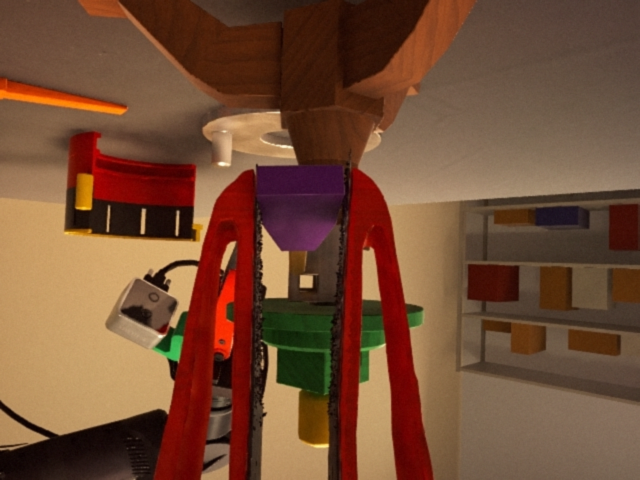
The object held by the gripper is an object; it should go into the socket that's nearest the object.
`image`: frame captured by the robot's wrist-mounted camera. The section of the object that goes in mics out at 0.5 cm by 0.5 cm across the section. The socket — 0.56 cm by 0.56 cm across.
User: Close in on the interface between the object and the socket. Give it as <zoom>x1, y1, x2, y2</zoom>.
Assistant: <zoom>240, 200, 340, 300</zoom>
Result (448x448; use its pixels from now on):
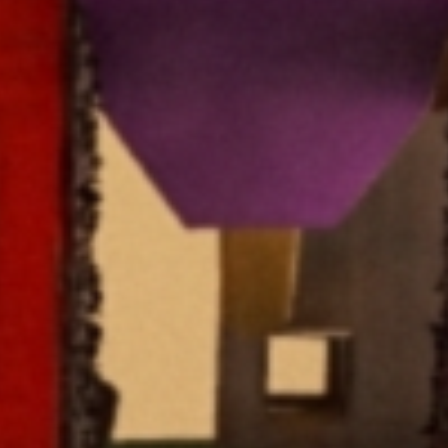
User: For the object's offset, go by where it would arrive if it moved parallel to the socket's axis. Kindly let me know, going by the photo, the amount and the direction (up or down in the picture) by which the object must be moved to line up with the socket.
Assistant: Down, 5.0 mm
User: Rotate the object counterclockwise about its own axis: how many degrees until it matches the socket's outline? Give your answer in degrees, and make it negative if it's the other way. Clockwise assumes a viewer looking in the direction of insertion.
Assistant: -3
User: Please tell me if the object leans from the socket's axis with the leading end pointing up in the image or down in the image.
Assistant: down
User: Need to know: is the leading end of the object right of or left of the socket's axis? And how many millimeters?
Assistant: 3.8 mm left
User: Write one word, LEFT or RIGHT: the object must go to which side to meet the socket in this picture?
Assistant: RIGHT
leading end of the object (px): (254, 308)
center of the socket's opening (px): (306, 376)
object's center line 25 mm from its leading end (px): (258, 220)
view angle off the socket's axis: 3°
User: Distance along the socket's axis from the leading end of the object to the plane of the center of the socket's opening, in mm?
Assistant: Hard to tell from nearly end-on: probably 0 to 15 mm. A side view would settle it.
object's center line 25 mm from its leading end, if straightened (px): (261, 314)
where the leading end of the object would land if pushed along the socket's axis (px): (254, 308)
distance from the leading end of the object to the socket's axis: 6.2 mm
